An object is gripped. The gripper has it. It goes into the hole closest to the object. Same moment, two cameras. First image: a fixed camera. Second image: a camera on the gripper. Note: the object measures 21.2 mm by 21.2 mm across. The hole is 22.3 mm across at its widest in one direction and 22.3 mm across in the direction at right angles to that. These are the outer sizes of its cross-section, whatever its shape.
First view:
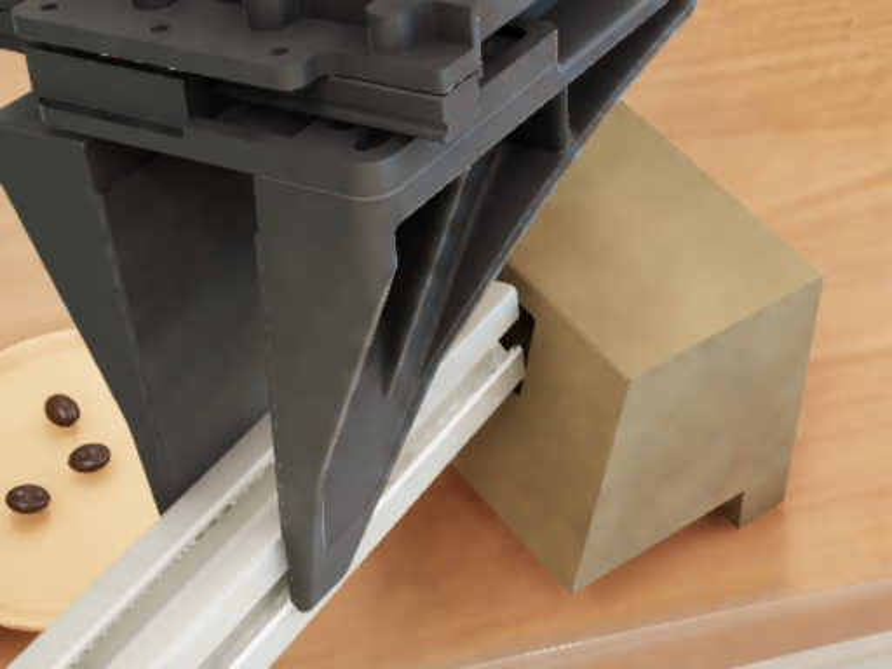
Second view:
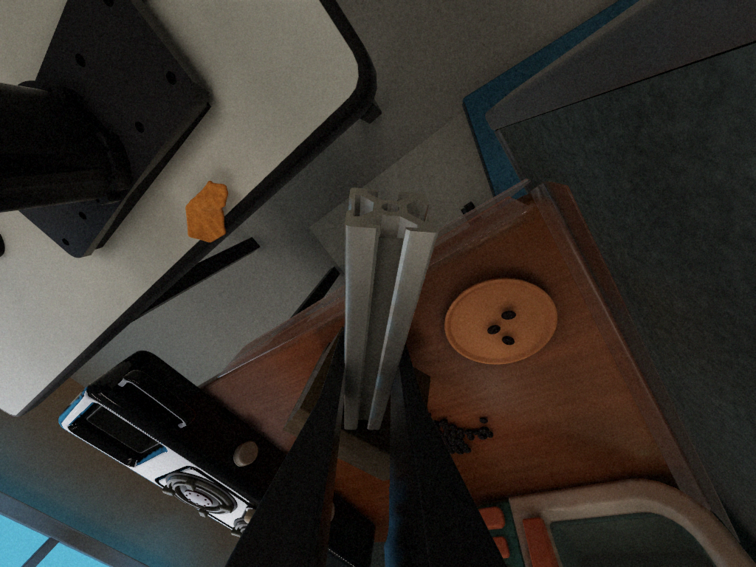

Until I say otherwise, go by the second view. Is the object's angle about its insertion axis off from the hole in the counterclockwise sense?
Yes.
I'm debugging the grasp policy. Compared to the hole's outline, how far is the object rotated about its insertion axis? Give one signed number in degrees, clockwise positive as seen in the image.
-17°
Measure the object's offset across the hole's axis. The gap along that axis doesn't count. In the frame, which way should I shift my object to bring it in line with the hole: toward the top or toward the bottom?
top
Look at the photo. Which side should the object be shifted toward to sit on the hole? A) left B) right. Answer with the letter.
B
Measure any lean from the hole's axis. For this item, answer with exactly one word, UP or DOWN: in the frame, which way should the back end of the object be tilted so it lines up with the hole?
DOWN
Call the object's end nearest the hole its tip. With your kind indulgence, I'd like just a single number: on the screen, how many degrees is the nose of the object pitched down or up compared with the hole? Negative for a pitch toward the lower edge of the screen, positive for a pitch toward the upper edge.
-2°
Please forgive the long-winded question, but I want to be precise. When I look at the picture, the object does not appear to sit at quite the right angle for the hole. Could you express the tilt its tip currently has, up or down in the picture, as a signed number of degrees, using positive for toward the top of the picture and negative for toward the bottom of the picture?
-2°
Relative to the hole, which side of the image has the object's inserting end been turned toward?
Right
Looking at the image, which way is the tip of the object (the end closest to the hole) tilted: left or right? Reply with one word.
right
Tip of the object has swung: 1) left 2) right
2
